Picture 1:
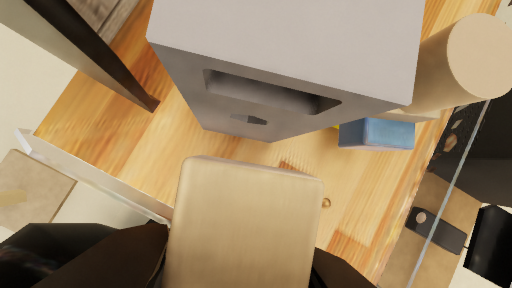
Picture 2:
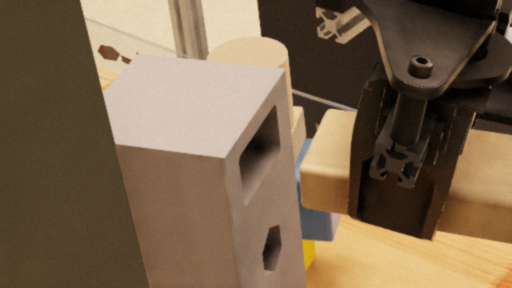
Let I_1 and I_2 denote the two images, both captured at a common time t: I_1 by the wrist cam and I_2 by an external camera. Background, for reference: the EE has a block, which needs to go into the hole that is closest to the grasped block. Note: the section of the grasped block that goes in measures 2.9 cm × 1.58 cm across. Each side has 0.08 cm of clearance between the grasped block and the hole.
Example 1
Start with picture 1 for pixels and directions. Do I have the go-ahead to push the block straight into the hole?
No. Swing the block's back end 4 deg to the near side, pivoting on its leading end. Turn it 5 deg clockwise, as seen from its back end. Shift the block 2 mm to the far side. Then guide it straight in.

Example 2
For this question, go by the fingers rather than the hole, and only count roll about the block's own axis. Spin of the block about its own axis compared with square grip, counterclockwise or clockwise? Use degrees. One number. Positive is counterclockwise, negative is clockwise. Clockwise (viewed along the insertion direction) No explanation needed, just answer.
+6

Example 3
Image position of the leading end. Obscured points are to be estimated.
(254,164)

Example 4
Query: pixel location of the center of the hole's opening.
(268,96)

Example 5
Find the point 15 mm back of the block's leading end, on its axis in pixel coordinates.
(242,230)

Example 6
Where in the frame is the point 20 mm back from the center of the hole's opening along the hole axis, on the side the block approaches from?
(252,178)

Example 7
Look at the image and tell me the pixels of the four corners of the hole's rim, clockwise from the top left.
(201,66), (346,101), (313,115), (206,91)

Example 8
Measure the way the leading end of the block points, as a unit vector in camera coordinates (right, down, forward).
[0.17, -0.98, 0.02]

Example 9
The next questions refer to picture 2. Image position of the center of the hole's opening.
(260,154)

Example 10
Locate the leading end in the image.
(313,156)

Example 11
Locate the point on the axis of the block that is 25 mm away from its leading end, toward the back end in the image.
(398,170)

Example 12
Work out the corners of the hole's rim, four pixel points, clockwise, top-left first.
(275,102), (281,150), (245,208), (238,158)

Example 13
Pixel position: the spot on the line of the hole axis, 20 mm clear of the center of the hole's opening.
(325,162)

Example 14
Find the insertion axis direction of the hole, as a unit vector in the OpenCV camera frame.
[-0.93, -0.12, 0.35]

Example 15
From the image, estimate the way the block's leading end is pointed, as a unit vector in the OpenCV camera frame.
[-0.94, -0.15, 0.30]

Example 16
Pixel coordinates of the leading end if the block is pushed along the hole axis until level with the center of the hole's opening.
(259,149)

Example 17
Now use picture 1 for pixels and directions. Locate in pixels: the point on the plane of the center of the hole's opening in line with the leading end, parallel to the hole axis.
(267,93)

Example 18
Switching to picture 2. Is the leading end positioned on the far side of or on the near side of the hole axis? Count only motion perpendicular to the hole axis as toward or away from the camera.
near side

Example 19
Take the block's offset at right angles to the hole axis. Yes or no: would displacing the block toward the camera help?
No

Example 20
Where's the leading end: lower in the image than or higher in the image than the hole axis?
higher
